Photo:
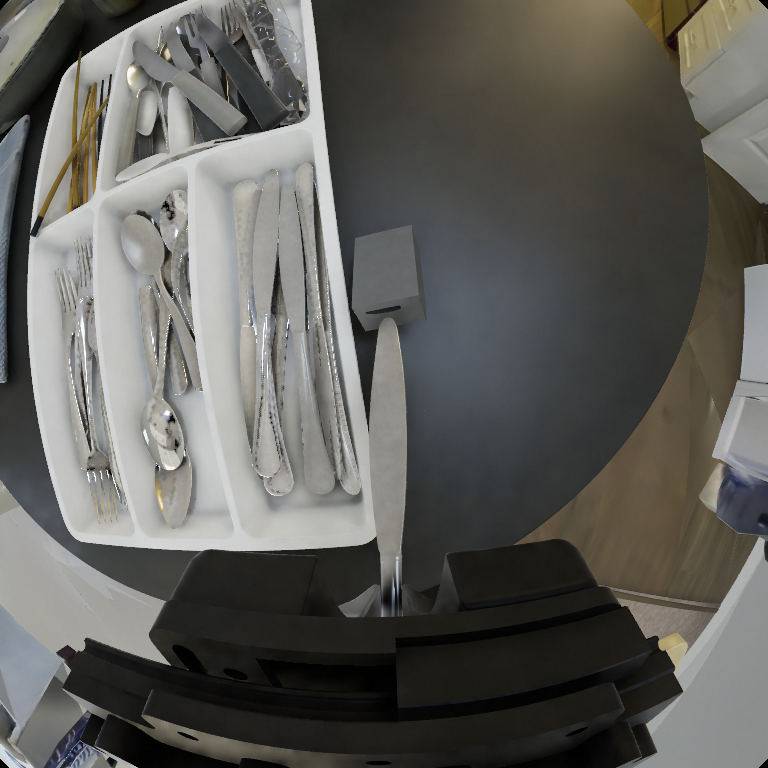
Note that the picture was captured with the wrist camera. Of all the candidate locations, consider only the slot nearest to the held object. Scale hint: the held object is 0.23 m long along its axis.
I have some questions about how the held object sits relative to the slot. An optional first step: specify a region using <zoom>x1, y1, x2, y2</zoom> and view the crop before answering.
<zoom>320, 240, 500, 420</zoom>
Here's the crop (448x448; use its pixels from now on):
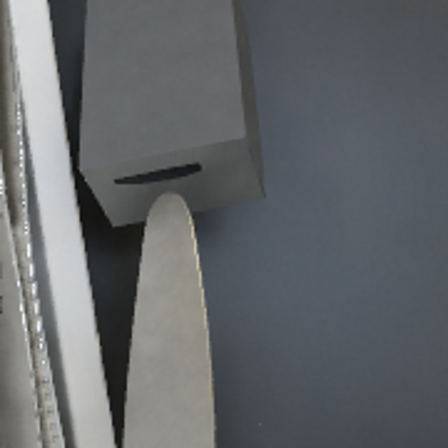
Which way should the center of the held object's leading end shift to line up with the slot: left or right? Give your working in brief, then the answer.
Leading end at [168, 193], slot at [158, 176]
Gap along the axis ≈ 2.3 mm
Pushed straight in, it lands at [167, 184]
Its miss has a component of 9.7 px right
Scale that way ≈ 4.88 px/mm
Offset = 9.7 / 4.88 = 2.0 mm
So: Left
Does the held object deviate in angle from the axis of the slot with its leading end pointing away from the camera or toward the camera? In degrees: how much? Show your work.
Leading end at [168, 193]
30 mm back along its center line: [170, 330]
If it were straight, that would be at [171, 319]
The difference has a component of 11.8 px away from the camera
At about 2.58 px/mm, that's 11.8 / 2.58 = 4.6 mm
Its tail end leans asin(4.6 / 30) = 9° that way, so its leading end points toward the camera
So: Toward, 9°
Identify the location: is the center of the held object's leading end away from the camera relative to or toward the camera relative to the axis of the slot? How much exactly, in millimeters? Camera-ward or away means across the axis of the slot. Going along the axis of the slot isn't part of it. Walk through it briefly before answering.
Leading end at [168, 193], slot at [158, 176]
Gap along the axis ≈ 2.3 mm
Pushed straight in, it lands at [167, 184]
Its miss has a component of 8.1 px away from the camera
Scale that way ≈ 3.01 px/mm
Offset = 8.1 / 3.01 = 2.7 mm
So: Away, 2.7 mm
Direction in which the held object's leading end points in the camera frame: [-0.01, -0.95, 0.32]
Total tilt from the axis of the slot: 9°
